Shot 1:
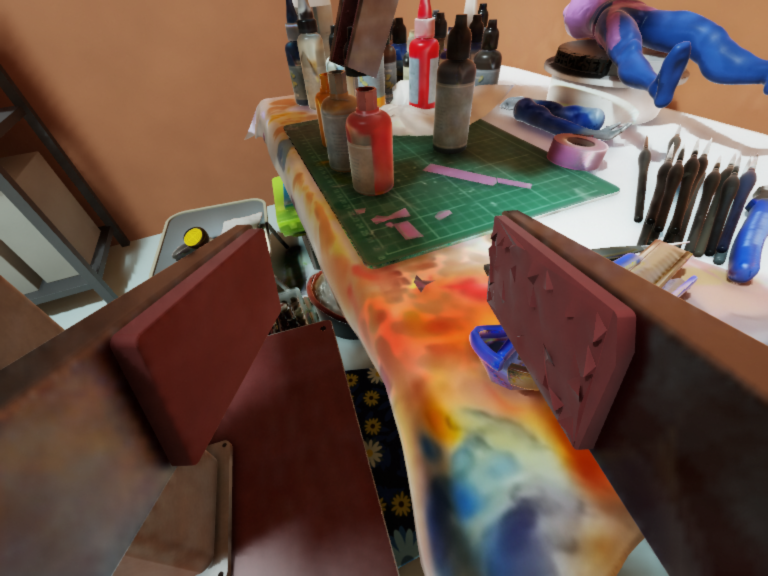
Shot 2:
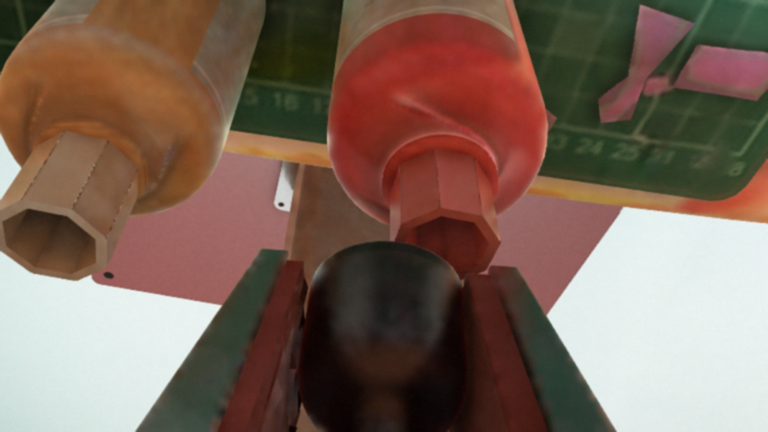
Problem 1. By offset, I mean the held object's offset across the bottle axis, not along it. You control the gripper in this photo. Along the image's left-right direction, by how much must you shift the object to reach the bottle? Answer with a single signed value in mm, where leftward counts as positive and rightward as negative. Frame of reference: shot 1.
-3.9 mm
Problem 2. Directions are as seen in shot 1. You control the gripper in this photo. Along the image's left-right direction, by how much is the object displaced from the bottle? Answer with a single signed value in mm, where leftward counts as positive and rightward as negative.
+3.9 mm
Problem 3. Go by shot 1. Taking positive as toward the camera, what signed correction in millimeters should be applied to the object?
+6.8 mm
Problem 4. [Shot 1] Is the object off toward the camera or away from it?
away
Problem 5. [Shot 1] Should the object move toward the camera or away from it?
toward
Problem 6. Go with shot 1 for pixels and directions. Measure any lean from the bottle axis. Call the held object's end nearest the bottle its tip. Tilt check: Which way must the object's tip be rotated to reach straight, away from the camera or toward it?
The tip must be rotated 2° away from the camera.
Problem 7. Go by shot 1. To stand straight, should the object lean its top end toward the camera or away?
toward
